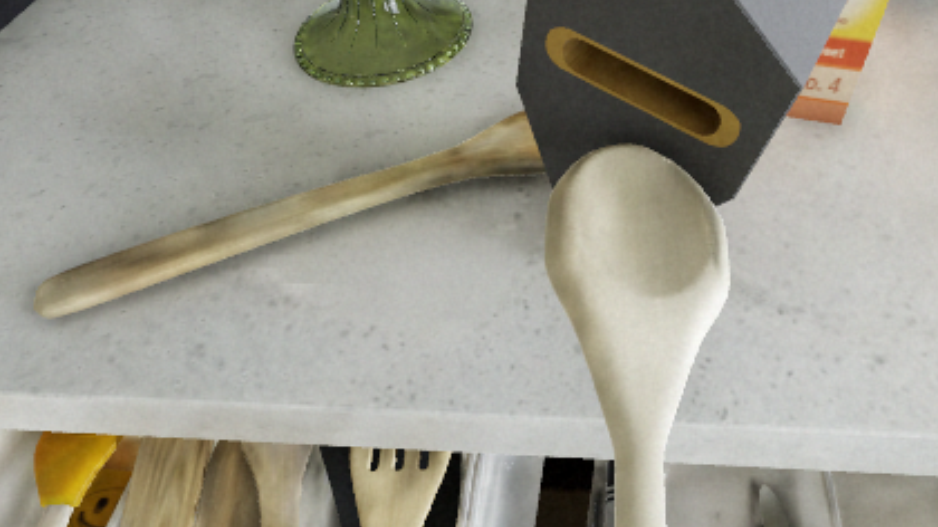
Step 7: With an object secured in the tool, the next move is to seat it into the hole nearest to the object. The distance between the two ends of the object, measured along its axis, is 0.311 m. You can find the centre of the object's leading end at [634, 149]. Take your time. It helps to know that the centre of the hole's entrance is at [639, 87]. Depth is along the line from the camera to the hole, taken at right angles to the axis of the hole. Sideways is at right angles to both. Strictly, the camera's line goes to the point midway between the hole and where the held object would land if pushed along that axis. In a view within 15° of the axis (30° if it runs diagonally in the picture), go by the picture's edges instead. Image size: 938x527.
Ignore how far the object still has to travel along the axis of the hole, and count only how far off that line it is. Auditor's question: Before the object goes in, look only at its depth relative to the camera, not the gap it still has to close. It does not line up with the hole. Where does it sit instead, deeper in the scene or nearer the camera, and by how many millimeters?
Deeper in the scene, 20.4 mm
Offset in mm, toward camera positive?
-20.4 mm
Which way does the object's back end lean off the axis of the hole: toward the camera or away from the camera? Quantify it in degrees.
14° toward
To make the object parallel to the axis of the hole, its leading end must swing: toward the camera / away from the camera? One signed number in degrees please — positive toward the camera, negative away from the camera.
14
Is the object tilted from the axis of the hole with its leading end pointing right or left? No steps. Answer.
left
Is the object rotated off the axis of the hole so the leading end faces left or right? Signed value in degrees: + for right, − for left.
-22
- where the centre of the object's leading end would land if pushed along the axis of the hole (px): [638, 144]
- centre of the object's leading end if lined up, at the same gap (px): [635, 92]
